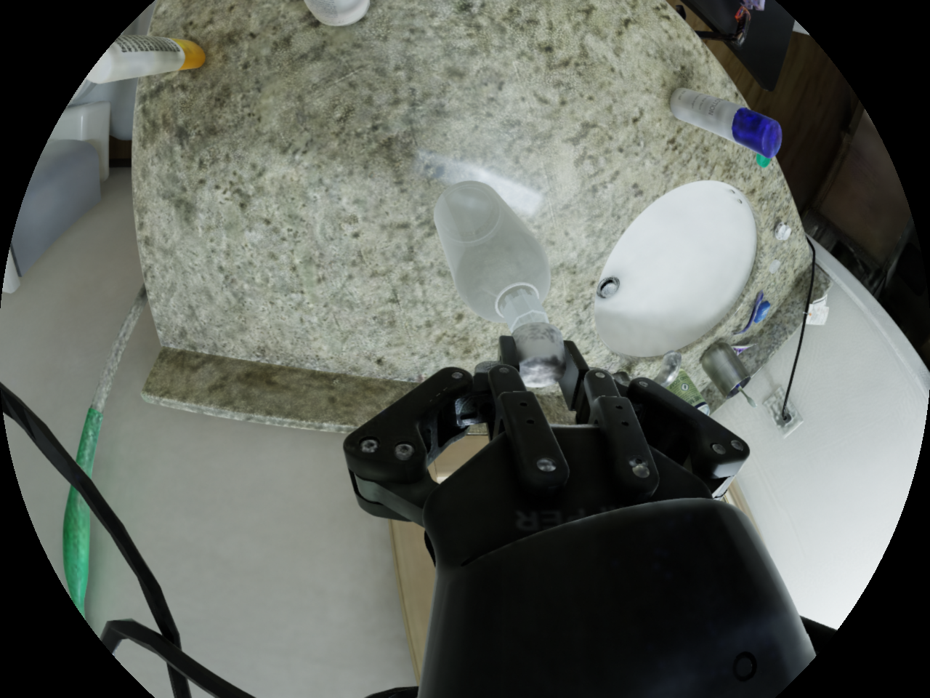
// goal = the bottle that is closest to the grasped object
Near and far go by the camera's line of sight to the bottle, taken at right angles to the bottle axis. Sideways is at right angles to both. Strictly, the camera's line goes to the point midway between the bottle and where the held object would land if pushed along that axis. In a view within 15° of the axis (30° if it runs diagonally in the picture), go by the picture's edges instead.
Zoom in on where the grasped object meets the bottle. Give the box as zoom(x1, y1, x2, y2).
zoom(480, 290, 590, 400)
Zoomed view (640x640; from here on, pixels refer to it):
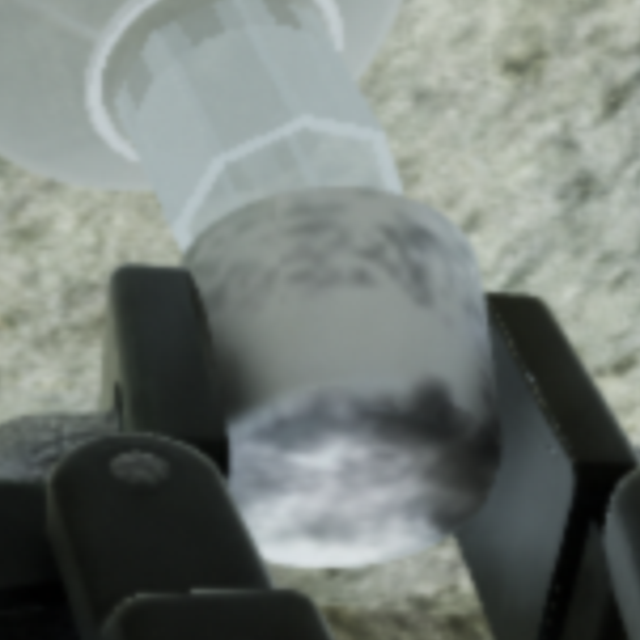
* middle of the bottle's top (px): (290, 211)
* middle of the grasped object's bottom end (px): (326, 289)
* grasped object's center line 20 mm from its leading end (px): (340, 473)
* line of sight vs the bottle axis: 48.2°
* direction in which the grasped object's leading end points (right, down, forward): [0.07, -0.80, 0.60]
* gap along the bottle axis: 8 mm
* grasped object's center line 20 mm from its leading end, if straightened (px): (406, 453)
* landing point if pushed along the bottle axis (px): (296, 230)
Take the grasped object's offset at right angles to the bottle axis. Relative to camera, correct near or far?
Near
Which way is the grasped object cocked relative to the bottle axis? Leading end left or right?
right
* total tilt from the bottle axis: 16.9°
